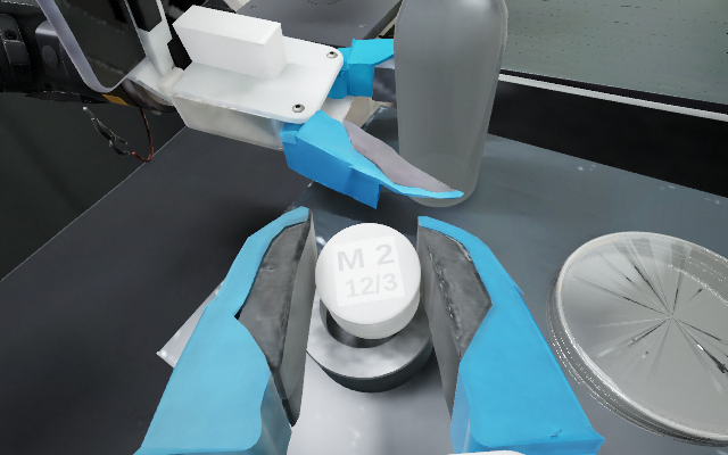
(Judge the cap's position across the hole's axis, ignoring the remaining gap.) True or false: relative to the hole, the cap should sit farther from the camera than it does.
True
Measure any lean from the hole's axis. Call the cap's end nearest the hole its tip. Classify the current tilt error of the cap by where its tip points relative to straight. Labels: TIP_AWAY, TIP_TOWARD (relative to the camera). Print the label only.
TIP_AWAY
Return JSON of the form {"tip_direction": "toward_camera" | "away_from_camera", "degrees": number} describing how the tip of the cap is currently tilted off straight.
{"tip_direction": "away_from_camera", "degrees": 9}
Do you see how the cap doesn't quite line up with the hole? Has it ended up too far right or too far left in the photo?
It's ended up too far right.
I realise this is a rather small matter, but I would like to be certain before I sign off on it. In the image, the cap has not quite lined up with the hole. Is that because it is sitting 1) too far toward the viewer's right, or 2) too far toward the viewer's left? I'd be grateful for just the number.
1
